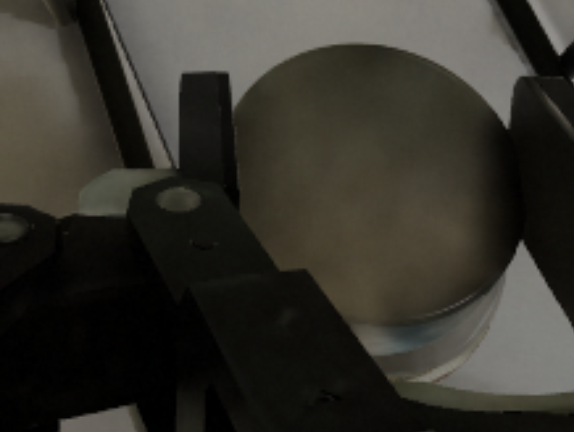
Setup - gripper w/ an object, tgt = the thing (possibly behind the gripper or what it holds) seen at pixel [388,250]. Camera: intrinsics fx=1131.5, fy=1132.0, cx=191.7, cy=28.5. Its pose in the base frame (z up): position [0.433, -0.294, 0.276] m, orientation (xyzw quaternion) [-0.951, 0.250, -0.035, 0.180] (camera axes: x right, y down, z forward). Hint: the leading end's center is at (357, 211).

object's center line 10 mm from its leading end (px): (368, 183)
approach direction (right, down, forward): [0.02, 0.36, 0.93]
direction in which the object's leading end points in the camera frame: [-0.05, 0.54, 0.84]

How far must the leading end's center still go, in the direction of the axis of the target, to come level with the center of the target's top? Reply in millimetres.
Hard to tell from nearly end-on: probably 0 to 19 mm. A side view would help.
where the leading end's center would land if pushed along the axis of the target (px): (349, 226)

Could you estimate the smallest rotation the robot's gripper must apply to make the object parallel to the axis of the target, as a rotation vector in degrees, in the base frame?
[8, -9, 0]

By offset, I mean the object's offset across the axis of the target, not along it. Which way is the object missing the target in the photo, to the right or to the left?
It's missing it to the left.

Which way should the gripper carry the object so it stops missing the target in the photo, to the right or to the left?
It should carry it to the right.

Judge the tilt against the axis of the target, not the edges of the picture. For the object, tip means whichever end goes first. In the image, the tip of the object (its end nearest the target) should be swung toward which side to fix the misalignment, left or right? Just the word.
right

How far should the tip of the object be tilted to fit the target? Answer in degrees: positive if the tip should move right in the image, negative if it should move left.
+4°

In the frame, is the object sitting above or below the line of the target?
Above

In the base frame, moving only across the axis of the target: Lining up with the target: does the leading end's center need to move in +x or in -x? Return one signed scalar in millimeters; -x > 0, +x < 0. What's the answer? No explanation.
-3

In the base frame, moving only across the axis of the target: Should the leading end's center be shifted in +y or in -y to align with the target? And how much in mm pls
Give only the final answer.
-y, 6 mm

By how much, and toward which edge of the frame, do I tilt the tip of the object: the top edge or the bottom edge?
12° toward the top edge

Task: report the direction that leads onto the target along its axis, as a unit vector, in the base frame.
[0.00, 0.00, -1.00]
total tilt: 12°
